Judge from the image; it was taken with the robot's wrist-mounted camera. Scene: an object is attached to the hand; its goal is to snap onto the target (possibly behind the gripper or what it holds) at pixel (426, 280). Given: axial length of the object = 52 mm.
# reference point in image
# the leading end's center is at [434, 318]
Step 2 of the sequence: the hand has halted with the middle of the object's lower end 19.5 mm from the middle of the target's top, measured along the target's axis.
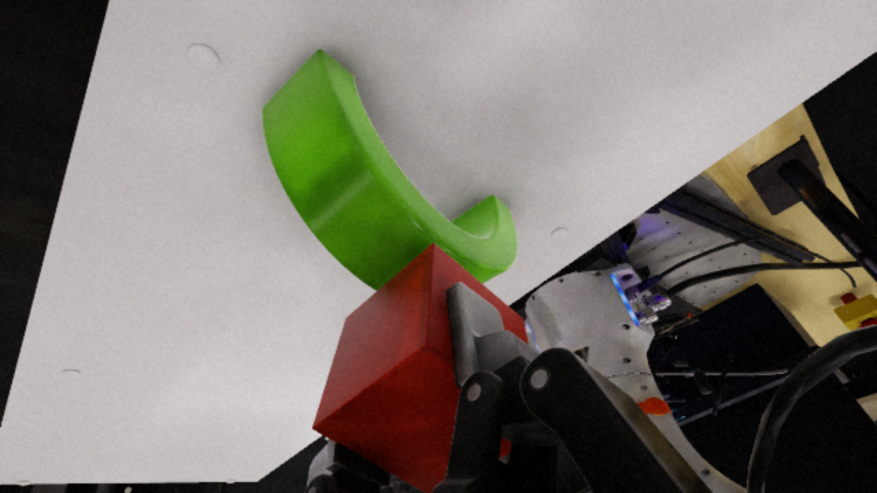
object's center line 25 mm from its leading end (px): [432, 365]
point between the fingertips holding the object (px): [417, 336]
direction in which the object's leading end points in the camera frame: [0.02, -0.53, 0.85]
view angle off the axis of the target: 57°
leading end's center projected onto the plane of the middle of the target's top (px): [427, 278]
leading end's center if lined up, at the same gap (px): [434, 320]
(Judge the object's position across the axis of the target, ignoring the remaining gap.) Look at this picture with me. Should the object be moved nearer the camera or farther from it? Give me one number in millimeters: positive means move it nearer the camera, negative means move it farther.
-2.1 mm
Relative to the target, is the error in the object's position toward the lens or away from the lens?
Toward the lens
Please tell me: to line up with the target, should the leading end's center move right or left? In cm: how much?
0.03 cm left
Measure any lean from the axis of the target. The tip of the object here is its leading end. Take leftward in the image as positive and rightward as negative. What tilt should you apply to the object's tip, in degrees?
8°
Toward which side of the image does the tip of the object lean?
Right
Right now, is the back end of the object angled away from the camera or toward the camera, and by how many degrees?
Toward the camera, 21 degrees
